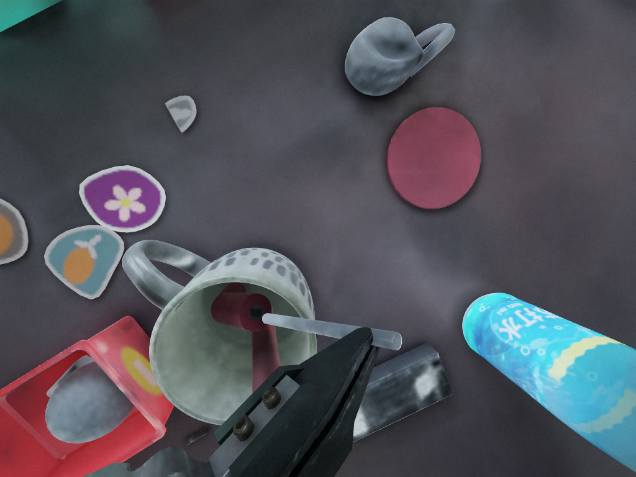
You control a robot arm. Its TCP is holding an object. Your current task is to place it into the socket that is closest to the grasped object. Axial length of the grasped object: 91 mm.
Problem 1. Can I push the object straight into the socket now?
No. Shift the object 2.7 mm toward the top of the picture and 2.6 mm to the near side. Then guide it straight in.
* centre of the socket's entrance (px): [256, 312]
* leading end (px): [266, 318]
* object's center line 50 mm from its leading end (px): [321, 327]
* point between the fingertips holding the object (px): [376, 327]
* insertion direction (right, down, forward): [-0.70, 0.13, 0.70]
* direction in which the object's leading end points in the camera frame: [-0.68, 0.13, 0.72]
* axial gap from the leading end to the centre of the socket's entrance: 8.3 mm
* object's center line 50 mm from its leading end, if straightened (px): [322, 327]
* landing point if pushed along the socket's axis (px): [258, 317]
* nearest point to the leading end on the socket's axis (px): [263, 313]
